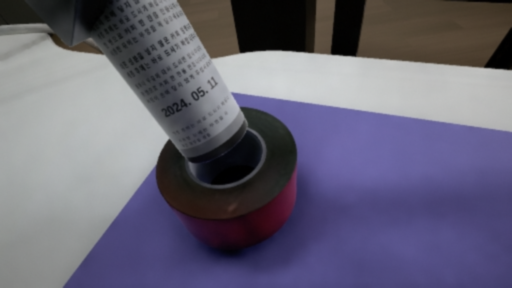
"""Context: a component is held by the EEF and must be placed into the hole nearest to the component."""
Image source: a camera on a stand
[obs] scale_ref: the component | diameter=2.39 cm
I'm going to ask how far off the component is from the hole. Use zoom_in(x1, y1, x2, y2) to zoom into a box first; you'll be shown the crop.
zoom_in(70, 0, 330, 260)
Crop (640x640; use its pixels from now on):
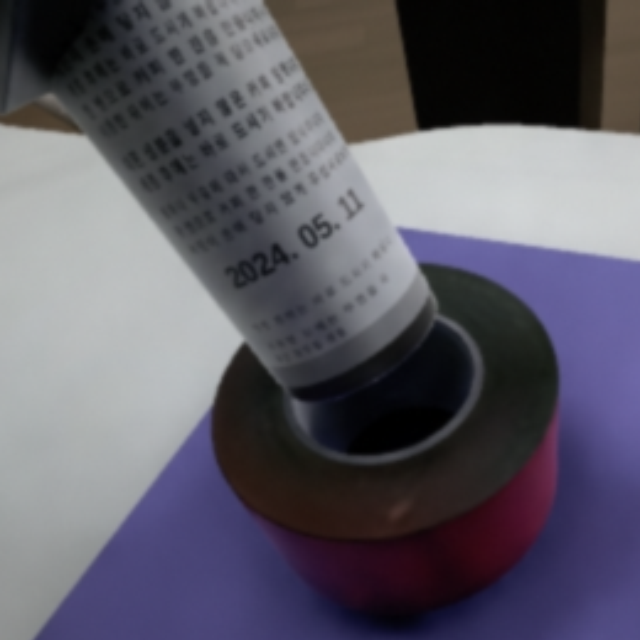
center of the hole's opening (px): [381, 377]
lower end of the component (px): [365, 349]
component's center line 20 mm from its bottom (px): [281, 224]
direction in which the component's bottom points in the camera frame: [0.46, 0.77, 0.45]
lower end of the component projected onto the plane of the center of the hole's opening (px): [377, 386]
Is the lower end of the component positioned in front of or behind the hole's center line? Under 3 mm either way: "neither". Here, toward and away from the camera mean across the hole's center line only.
neither
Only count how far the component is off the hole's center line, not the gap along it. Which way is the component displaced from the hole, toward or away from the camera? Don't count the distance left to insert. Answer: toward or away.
toward
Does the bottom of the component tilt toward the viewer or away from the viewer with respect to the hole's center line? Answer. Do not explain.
toward
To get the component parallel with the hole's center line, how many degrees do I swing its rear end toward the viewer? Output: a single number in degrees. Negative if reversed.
22
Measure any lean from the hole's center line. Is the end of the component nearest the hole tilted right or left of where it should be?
right
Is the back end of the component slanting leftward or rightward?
It slants leftward.
